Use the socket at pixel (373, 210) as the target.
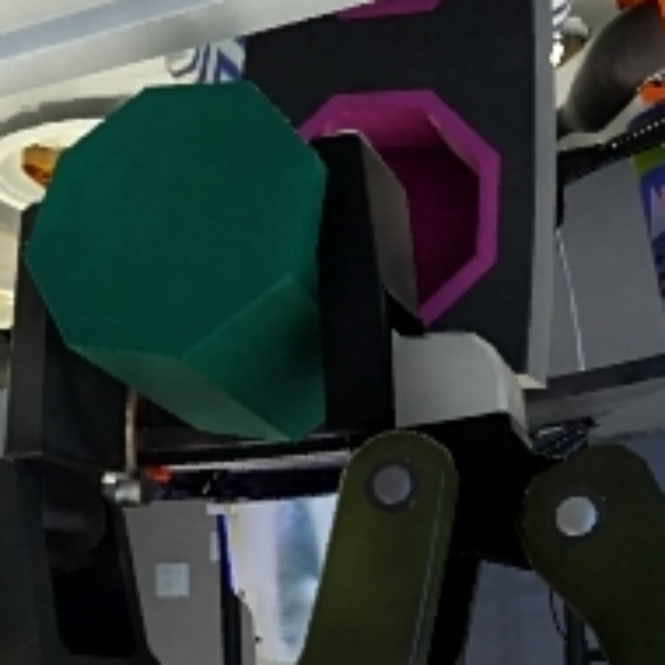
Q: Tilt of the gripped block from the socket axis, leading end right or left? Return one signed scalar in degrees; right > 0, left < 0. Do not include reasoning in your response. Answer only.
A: -2

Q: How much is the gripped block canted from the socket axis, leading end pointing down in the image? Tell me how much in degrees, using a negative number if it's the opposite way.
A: +12

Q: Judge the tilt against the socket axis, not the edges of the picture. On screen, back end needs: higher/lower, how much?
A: Lower, 12°

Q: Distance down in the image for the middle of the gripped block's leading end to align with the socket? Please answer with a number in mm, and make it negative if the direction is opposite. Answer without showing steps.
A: -24.7

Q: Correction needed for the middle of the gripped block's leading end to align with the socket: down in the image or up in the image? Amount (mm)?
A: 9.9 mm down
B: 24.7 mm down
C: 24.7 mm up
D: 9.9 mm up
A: C

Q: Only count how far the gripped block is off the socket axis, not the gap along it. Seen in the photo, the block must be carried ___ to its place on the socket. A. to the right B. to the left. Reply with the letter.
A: A

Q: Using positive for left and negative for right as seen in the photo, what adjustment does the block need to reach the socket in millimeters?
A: -9.5 mm
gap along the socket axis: 30.7 mm
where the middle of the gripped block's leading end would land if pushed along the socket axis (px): (335, 346)
